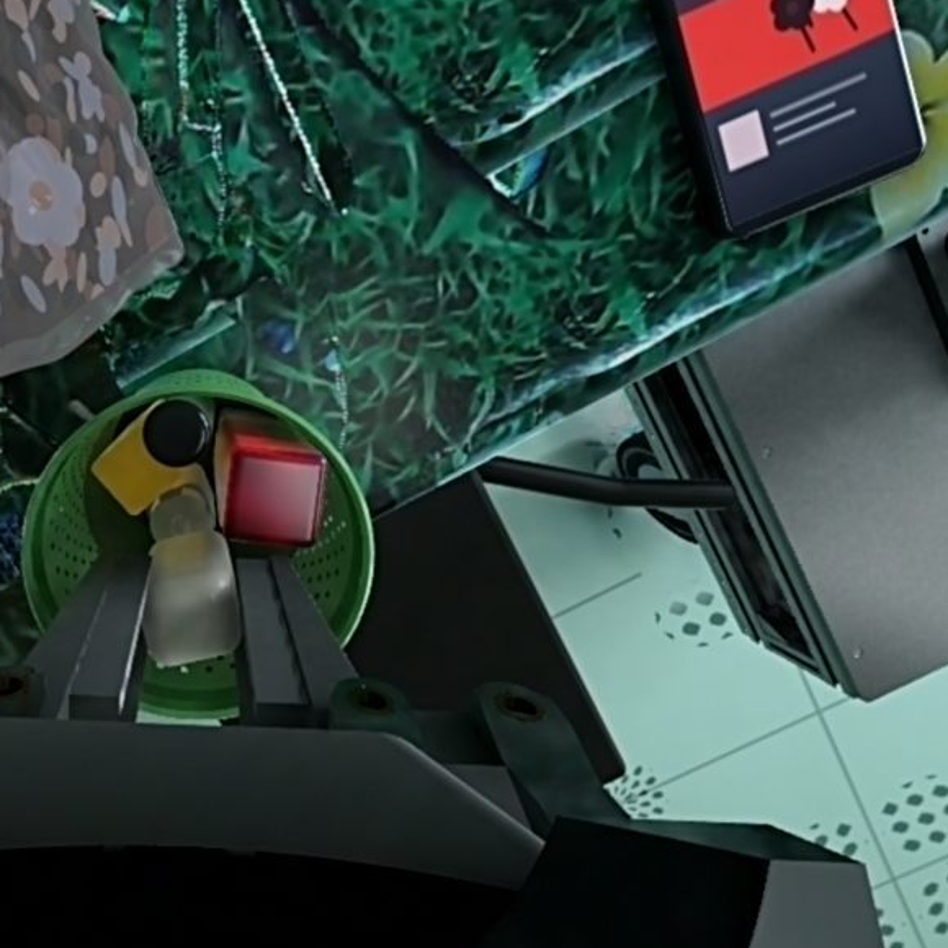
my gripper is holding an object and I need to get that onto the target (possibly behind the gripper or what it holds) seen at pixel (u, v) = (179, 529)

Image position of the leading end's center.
(192, 569)
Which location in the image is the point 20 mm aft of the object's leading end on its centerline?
(191, 599)
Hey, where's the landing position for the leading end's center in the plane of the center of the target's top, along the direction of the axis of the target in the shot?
(193, 529)
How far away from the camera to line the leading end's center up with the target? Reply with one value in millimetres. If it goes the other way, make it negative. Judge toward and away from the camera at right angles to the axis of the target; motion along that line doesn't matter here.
0.5
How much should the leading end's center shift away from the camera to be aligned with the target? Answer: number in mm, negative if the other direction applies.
0.5
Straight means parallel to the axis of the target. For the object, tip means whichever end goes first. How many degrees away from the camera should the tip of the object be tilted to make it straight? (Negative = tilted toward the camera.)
-3°
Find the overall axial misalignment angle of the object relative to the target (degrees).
3
